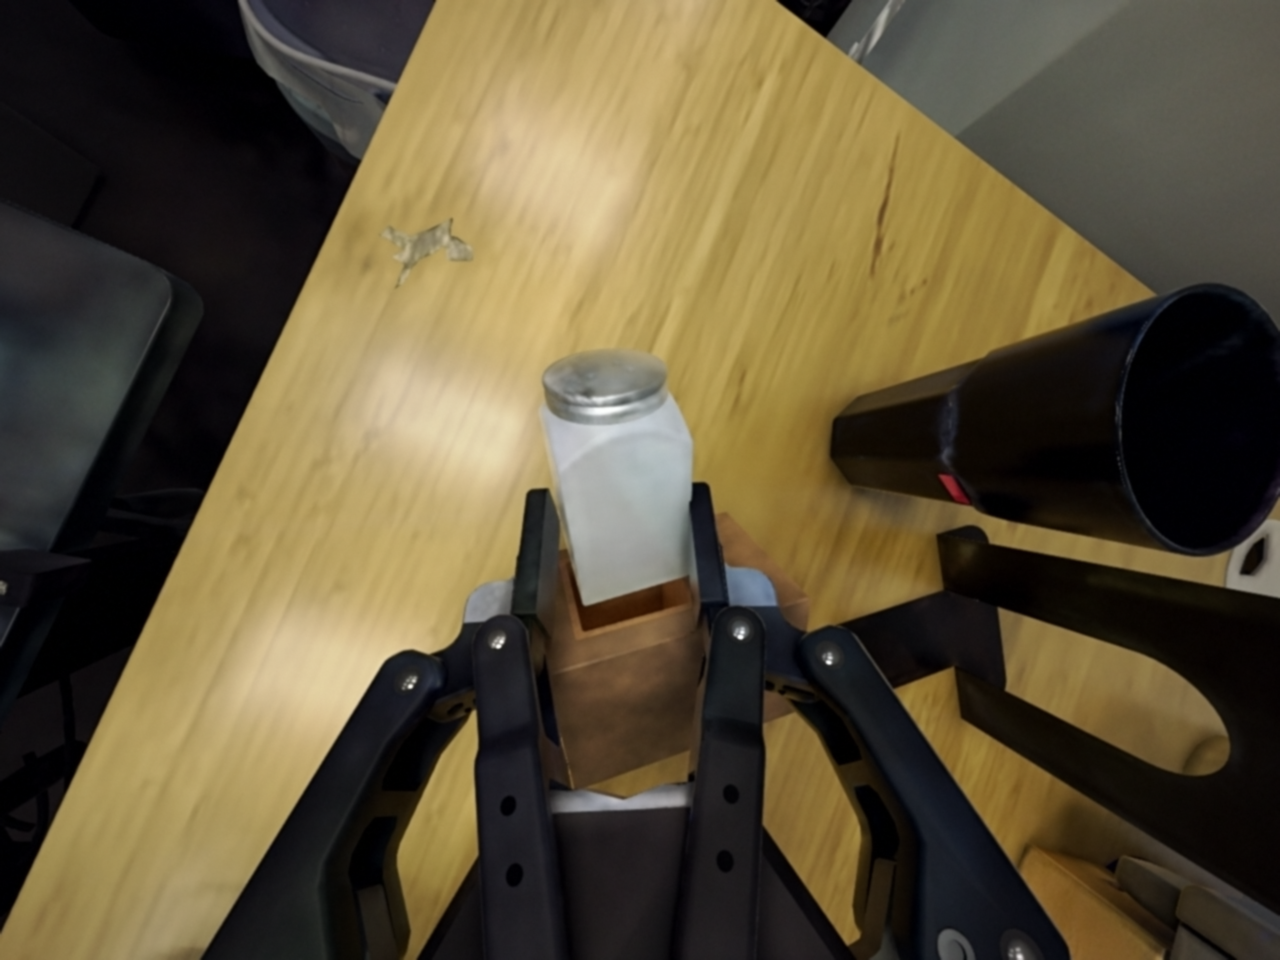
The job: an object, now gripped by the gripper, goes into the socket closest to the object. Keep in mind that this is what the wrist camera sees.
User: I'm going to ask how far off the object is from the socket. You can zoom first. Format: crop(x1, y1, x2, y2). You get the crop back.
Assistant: crop(460, 270, 940, 750)
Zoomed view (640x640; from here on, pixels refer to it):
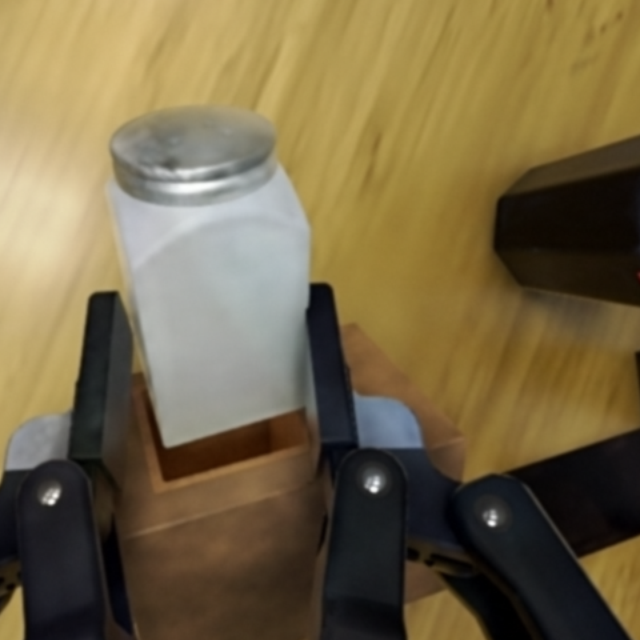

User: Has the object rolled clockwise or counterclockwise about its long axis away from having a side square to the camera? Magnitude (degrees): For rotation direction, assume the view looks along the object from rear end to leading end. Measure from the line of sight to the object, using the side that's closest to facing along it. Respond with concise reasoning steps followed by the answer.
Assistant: Across its leading end, its midline runs from [150, 397] to [280, 361]
Square to the camera, that would run from [148, 386] to [284, 371]
So it's rolled about 13° counterclockwise
=> counterclockwise, 13°

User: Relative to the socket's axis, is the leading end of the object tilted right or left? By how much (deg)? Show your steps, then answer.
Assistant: Leading end at [217, 378]
50 mm back along its center line: [200, 204]
If it were straight, that would be at [196, 189]
The difference has a component of 2.3 px right
At about 4.81 px/mm, that's 2.3 / 4.81 = 0.5 mm
Its rear end leans asin(0.5 / 50) = 1° that way, so its leading end points left
=> left, 1°

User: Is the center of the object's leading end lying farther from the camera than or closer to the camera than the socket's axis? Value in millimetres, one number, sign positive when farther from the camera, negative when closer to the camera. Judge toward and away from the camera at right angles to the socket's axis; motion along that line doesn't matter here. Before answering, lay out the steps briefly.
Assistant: Leading end at [217, 378], socket at [220, 414]
Gap along the axis ≈ 9.2 mm
Pushed straight in, it lands at [220, 407]
Its miss has a component of 6.4 px farther from the camera
Scale that way ≈ 2.52 px/mm
Offset = 6.4 / 2.52 = 2.5 mm
=> 2.5

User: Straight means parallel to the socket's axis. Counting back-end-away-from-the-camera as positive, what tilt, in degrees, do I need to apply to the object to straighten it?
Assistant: 9 degrees

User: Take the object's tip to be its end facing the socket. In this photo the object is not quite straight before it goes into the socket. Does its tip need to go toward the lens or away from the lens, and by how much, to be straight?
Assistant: Toward the lens, 9°

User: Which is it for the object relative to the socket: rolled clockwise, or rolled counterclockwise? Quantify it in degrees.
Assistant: counterclockwise, 1°

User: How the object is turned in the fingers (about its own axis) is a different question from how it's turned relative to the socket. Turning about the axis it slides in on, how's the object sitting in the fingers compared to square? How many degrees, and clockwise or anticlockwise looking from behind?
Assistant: 17 degrees anticlockwise

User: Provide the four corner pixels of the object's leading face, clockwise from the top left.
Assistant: [137, 353], [258, 322], [306, 408], [165, 450]

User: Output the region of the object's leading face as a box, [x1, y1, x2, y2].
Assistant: [137, 322, 306, 450]

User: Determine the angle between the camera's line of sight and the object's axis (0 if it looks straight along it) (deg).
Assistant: 44°

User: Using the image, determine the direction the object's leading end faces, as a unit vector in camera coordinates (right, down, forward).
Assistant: [0.05, 0.81, 0.59]

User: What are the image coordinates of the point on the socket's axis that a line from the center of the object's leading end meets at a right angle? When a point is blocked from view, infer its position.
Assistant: [217, 385]
